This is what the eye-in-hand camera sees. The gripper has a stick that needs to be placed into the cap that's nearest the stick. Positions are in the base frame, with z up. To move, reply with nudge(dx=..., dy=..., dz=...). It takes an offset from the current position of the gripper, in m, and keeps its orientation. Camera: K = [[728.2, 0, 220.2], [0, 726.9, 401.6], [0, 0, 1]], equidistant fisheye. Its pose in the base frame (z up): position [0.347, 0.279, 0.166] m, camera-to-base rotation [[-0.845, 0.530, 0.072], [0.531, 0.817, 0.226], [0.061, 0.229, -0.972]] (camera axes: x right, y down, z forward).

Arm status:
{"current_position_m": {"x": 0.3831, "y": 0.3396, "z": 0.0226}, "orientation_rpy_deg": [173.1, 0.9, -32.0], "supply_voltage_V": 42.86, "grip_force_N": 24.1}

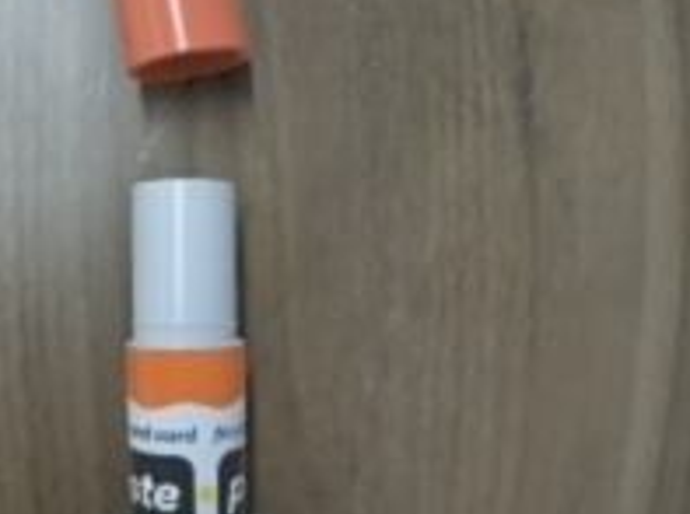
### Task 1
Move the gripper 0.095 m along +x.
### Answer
nudge(dx=0.0950, dy=0.0000, dz=0.0000)
